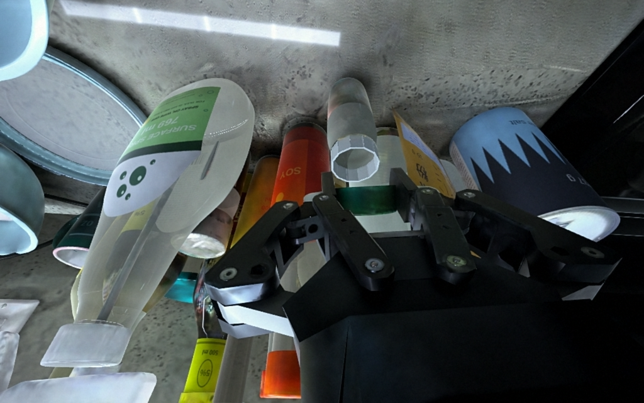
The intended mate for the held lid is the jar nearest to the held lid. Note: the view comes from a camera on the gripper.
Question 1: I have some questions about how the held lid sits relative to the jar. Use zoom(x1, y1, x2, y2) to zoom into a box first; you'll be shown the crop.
zoom(270, 90, 430, 250)
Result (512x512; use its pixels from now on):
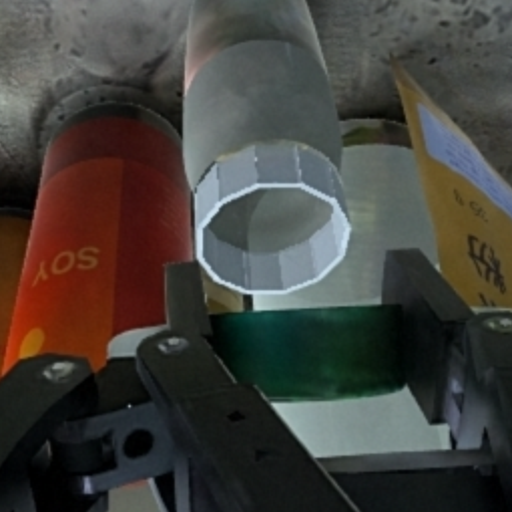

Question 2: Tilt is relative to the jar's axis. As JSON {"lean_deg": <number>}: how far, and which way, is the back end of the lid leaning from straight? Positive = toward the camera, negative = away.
{"lean_deg": -40}

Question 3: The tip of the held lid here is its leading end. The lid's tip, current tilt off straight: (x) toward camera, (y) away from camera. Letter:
x

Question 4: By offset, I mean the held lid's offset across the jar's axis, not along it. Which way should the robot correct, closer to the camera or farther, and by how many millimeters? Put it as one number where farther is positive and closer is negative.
+7 mm
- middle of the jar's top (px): [272, 242]
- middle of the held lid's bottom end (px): [297, 306]
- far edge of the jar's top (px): [279, 294]
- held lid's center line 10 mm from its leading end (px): [300, 354]
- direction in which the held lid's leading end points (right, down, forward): [-0.07, -1.00, -0.03]

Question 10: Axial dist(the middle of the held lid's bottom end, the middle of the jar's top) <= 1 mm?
no
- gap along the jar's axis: 27 mm
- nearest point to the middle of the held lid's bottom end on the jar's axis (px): [282, 331]
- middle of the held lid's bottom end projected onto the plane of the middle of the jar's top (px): [285, 217]
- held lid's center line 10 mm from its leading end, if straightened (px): [302, 343]
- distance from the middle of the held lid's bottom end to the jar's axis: 8 mm
